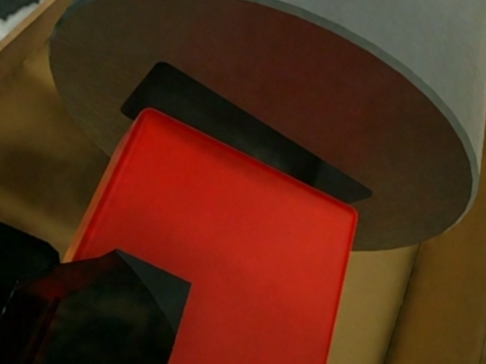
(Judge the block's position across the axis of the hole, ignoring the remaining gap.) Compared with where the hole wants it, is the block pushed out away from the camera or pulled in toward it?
Pulled in
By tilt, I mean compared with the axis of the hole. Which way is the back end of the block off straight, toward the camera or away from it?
Away from the camera, by 4°.
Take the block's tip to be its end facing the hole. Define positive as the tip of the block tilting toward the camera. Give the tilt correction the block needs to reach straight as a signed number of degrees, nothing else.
-4
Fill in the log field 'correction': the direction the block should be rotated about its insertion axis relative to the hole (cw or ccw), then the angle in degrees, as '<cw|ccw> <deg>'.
cw 4
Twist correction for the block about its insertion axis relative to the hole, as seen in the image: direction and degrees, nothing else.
clockwise 4°
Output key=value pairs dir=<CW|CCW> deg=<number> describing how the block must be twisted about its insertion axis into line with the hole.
dir=CW deg=4
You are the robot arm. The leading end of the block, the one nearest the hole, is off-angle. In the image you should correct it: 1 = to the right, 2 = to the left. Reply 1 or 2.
1
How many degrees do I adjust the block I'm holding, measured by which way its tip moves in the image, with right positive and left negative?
2°
